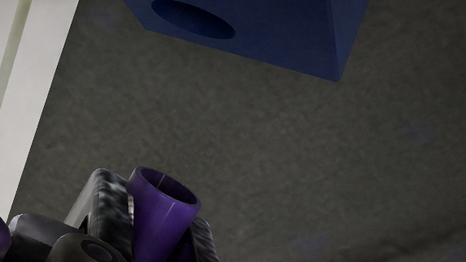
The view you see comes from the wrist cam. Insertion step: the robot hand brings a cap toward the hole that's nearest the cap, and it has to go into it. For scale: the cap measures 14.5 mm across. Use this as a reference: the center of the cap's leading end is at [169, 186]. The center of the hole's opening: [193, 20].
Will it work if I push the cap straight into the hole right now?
No. Tilt the cap's rear end 9° right and 19° to the near side, pivoting on its leading end. Move the cap 7 mm left and 1 mm to the far side. Then push it straight in.

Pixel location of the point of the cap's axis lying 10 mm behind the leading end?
[143, 229]

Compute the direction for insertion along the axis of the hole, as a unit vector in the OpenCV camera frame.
[0.35, -0.94, -0.02]

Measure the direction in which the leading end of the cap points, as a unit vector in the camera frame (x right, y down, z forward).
[0.47, -0.81, -0.34]

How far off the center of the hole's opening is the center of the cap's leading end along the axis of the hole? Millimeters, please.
31 mm

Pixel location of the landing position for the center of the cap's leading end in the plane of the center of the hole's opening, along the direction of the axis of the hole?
[227, 30]
